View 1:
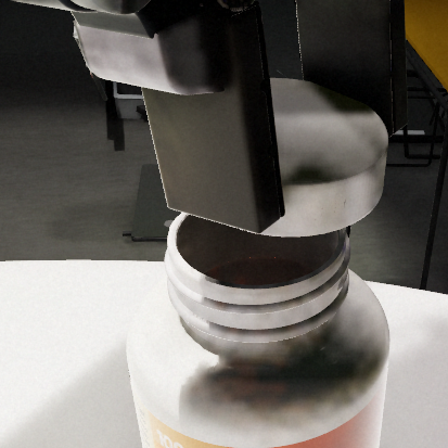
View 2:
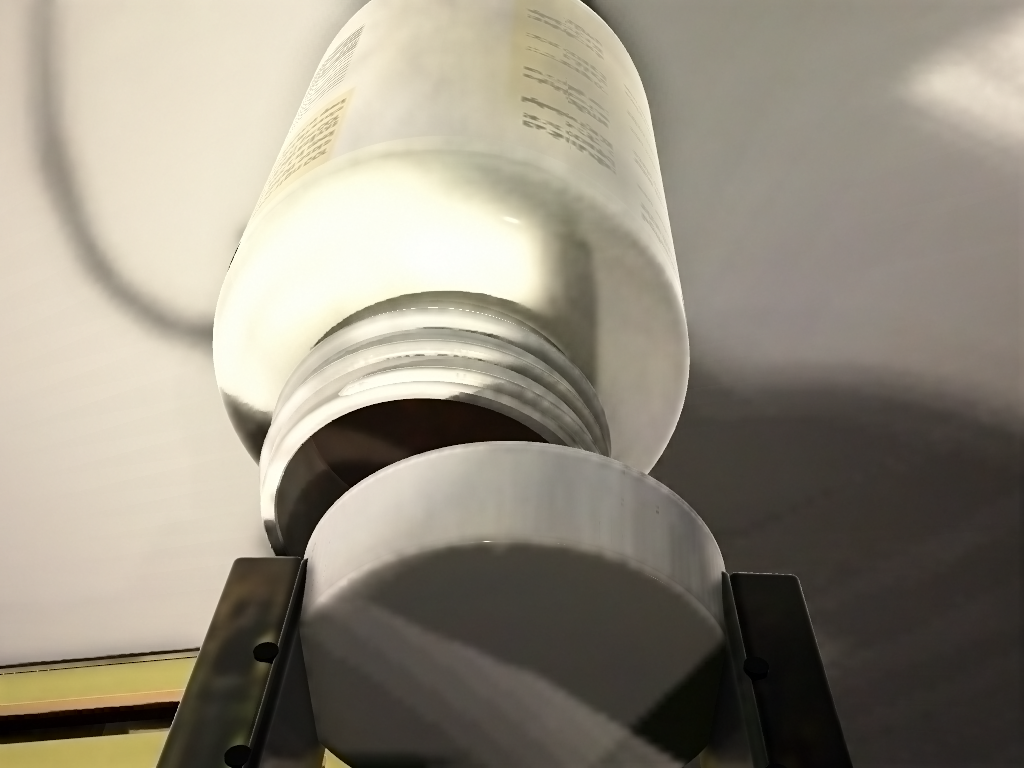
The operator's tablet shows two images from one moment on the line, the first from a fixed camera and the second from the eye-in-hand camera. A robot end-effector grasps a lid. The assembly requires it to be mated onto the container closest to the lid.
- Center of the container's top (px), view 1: (257, 233)
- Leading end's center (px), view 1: (283, 175)
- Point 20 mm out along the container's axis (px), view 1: (254, 145)
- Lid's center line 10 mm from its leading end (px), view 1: (285, 131)
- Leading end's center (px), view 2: (513, 594)
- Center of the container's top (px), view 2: (431, 523)
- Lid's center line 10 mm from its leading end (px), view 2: (510, 681)
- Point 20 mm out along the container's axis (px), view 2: (412, 678)
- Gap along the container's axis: 9.3 mm
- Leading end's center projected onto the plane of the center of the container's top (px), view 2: (516, 527)
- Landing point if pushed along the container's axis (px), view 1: (283, 214)
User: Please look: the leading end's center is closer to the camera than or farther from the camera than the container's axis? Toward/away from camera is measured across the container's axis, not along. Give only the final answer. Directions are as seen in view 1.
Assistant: Farther
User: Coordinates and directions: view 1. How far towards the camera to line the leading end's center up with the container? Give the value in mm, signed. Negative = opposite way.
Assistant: +6.7
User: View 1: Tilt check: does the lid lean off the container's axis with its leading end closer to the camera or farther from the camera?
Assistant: Farther
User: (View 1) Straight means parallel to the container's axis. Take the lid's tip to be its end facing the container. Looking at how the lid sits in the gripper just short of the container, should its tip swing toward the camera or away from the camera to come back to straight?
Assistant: Its tip should swing 2° toward the camera.
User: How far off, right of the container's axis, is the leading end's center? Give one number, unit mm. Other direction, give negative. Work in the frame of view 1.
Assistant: +5.3
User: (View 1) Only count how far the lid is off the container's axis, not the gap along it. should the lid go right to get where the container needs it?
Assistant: no
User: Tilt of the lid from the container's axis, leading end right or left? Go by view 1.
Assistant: Left
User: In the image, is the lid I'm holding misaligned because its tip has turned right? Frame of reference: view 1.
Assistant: No
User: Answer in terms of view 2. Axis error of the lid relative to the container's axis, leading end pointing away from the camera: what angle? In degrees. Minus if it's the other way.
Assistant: -4
